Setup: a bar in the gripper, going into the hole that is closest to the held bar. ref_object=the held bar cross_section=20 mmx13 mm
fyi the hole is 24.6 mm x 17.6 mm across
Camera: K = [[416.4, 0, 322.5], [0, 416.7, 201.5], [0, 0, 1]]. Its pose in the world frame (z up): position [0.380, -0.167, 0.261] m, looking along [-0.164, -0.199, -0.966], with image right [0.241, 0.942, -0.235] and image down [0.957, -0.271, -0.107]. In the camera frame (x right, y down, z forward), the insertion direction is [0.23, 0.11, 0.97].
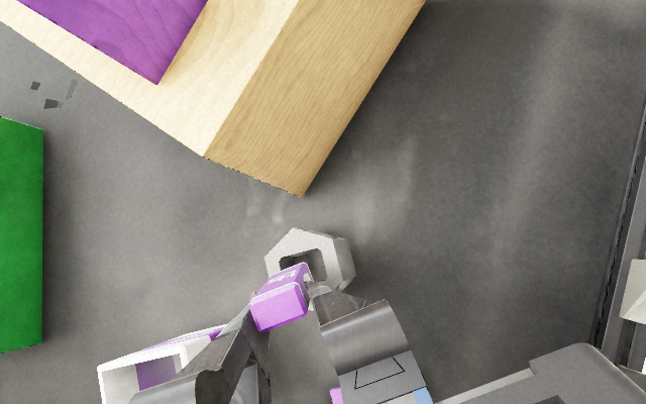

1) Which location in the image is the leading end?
(293, 278)

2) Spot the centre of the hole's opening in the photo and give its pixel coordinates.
(302, 268)

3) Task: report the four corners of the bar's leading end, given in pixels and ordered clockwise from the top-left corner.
(270, 274), (306, 260), (315, 283), (279, 297)

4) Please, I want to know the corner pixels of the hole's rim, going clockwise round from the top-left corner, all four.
(277, 258), (320, 247), (328, 279), (285, 290)

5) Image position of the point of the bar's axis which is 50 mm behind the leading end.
(282, 300)

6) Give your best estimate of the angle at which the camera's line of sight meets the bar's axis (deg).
11°

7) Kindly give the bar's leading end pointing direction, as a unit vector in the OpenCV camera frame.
[0.02, 0.01, 1.00]

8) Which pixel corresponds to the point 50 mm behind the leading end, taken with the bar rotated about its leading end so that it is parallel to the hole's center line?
(255, 287)

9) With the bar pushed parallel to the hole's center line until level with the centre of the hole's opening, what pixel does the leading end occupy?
(295, 278)

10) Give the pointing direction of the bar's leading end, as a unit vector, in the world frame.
[-0.15, -0.18, -0.97]

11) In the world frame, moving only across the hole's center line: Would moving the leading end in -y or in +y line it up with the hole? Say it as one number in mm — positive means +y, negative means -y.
5

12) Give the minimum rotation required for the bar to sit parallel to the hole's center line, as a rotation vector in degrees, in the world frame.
[11, -9, 0]

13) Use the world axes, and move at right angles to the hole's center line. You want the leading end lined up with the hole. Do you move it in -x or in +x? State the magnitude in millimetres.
-x, 4 mm

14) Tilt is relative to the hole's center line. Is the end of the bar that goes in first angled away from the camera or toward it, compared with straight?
away

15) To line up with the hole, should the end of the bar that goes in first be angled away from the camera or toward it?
toward

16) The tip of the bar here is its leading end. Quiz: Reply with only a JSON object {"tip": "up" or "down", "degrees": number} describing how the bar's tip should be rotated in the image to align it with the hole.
{"tip": "down", "degrees": 8}

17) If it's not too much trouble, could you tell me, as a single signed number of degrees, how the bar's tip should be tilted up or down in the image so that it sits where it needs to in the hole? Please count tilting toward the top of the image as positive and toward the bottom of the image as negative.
-8°

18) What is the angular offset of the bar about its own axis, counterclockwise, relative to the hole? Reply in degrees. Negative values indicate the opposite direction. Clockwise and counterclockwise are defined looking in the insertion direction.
7

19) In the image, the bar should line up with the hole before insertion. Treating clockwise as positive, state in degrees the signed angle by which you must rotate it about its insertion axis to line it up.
+7°

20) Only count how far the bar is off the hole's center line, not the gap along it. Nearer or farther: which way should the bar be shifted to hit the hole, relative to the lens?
Nearer

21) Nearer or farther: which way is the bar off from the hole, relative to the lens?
Farther
